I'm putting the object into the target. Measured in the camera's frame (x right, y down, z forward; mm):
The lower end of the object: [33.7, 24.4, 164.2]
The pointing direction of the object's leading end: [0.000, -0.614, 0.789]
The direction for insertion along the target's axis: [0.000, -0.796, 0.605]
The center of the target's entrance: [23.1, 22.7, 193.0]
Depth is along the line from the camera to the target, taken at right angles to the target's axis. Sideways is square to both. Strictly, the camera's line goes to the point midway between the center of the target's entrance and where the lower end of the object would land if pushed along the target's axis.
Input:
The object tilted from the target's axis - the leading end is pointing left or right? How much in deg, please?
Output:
left, 3°

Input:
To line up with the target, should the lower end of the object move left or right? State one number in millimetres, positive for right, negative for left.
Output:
-14.4

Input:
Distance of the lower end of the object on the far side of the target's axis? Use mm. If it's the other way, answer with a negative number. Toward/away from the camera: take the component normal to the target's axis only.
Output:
-19.7

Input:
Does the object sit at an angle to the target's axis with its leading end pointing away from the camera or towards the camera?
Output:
away
